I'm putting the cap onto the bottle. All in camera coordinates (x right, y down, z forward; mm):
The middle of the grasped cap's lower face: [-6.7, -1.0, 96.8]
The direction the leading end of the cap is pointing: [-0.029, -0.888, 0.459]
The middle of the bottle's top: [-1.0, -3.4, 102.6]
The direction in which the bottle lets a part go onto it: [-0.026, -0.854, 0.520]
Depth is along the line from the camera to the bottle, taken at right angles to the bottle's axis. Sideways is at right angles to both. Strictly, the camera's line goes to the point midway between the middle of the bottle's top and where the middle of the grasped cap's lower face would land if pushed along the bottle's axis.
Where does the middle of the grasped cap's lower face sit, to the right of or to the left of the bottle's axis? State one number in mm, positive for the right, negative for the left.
-6

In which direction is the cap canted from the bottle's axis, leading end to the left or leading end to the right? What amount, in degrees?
0 deg

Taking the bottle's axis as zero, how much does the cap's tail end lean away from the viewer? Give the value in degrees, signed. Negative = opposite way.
4

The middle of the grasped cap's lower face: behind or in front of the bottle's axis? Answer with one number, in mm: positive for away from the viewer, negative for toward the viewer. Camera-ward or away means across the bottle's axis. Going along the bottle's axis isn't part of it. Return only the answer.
-4
